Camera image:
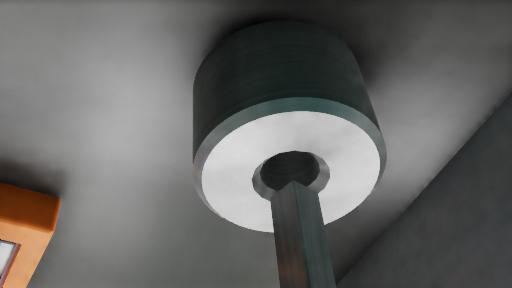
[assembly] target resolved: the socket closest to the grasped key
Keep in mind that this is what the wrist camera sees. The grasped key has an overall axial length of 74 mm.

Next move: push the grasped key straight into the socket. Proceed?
Yes. It's lined up and straight, so slide it straight in.

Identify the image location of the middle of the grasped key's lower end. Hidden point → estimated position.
[293, 194]

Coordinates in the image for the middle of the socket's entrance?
[291, 178]

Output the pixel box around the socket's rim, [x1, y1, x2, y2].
[254, 152, 327, 202]

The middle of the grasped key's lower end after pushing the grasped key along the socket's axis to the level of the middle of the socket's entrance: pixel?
[290, 177]

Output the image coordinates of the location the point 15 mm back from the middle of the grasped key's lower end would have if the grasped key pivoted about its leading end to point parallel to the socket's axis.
[303, 252]
